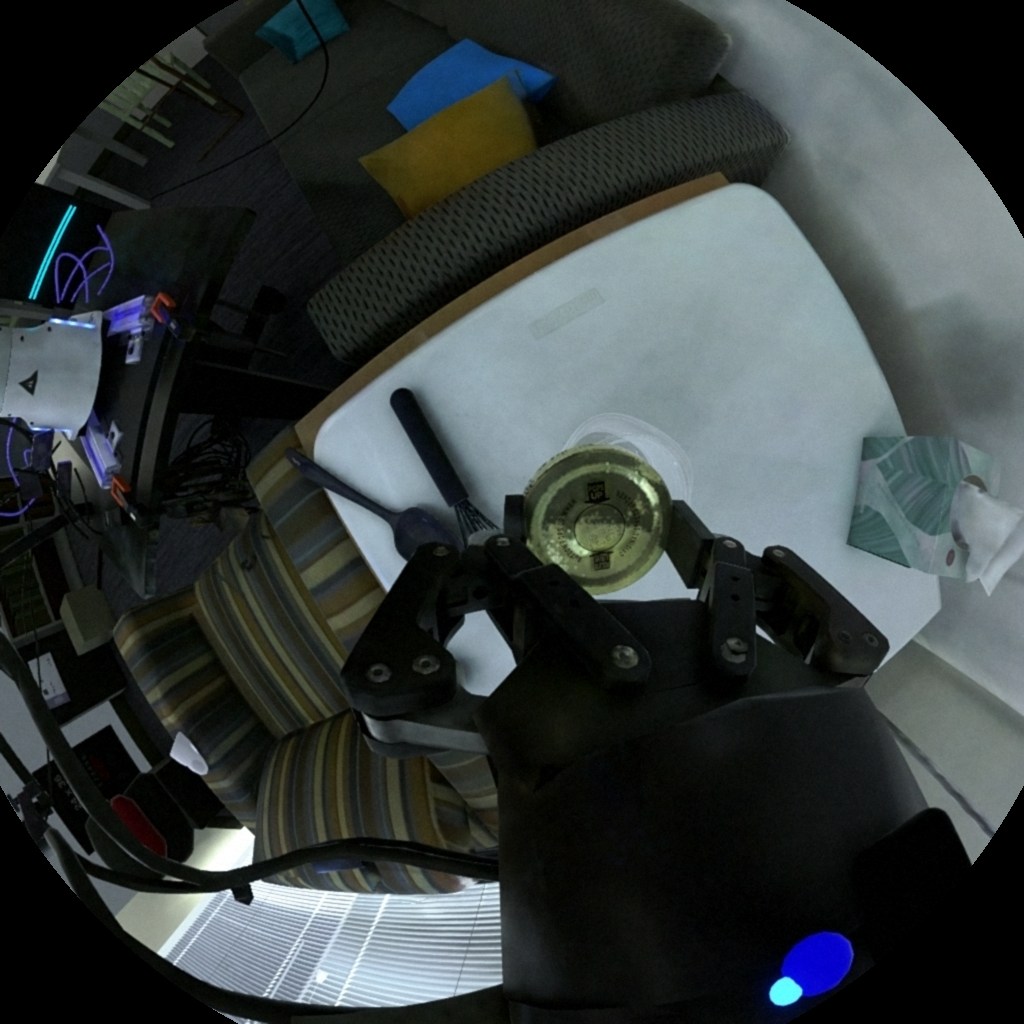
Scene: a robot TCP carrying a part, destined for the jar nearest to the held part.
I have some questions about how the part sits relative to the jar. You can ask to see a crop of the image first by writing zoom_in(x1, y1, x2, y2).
zoom_in(380, 360, 700, 680)
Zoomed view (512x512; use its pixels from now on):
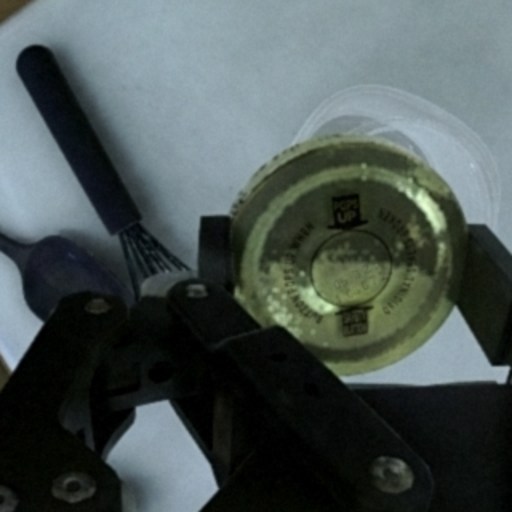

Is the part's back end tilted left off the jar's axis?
no

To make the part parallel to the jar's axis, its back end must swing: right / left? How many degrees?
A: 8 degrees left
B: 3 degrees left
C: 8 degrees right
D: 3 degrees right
A

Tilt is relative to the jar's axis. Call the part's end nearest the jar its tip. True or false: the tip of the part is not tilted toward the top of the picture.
False

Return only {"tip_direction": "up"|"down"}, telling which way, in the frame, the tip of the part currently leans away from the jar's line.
{"tip_direction": "up"}

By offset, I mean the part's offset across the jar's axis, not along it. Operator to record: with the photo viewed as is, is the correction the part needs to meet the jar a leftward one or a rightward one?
Rightward

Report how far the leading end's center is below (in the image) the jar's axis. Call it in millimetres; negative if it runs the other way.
+7

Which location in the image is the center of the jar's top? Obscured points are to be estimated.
[405, 219]

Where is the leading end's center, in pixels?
[342, 253]

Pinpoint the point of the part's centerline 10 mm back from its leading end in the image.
[350, 268]

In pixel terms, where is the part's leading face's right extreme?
[456, 249]

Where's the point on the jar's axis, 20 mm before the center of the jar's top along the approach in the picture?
[417, 228]

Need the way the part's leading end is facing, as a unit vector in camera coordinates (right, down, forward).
[-0.01, -0.37, 0.93]

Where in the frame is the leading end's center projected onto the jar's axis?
[417, 227]
